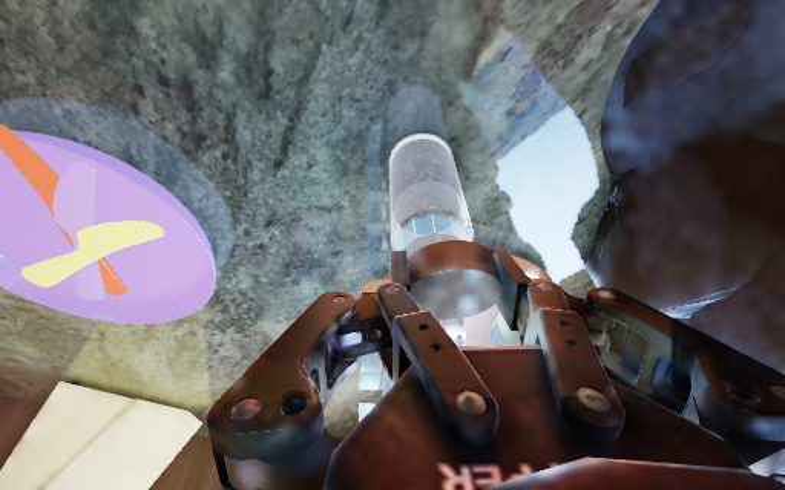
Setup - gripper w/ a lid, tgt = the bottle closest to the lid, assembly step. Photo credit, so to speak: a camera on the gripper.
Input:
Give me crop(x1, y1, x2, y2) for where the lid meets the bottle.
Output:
crop(360, 170, 540, 350)
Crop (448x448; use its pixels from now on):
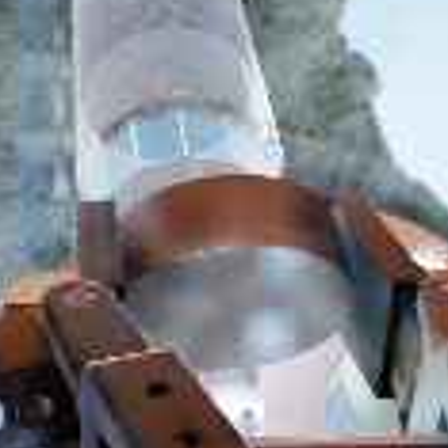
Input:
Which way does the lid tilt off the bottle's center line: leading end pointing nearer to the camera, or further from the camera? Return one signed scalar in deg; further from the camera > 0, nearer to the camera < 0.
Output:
-7
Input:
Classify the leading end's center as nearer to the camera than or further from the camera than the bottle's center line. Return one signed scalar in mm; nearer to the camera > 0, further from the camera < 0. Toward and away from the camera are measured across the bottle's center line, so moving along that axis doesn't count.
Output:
2.0
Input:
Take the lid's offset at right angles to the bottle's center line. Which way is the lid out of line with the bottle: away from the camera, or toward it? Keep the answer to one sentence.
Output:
It is out of line toward the camera.
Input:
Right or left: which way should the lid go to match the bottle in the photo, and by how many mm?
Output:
Left, 5.8 mm
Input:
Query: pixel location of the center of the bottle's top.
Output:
(185, 220)
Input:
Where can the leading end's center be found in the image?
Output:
(220, 244)
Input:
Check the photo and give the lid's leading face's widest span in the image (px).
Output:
235
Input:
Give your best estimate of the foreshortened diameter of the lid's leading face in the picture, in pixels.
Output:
131
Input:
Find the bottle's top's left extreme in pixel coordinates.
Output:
(93, 234)
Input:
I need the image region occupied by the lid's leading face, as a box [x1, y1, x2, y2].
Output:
[105, 171, 339, 304]
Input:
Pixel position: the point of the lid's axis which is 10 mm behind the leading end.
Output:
(227, 290)
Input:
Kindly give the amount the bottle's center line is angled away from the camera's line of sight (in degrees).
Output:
47
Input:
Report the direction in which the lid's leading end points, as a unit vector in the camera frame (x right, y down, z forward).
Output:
[-0.02, -0.78, 0.63]
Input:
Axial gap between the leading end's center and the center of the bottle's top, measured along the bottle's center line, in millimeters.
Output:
9.2 mm
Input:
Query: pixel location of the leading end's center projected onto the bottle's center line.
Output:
(190, 256)
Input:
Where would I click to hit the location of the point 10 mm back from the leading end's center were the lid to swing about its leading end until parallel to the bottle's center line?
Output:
(228, 286)
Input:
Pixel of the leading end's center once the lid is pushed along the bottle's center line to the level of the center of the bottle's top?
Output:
(214, 209)
